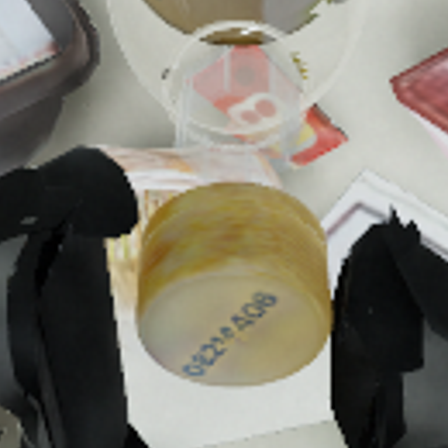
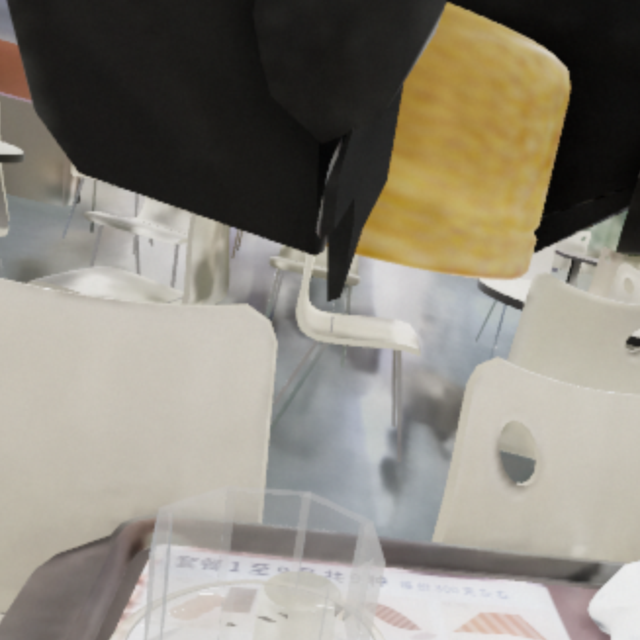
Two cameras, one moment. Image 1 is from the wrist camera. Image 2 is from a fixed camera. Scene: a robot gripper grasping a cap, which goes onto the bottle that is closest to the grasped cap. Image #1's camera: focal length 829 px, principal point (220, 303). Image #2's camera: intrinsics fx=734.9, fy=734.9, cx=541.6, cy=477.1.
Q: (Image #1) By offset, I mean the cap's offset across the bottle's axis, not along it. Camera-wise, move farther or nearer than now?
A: Farther
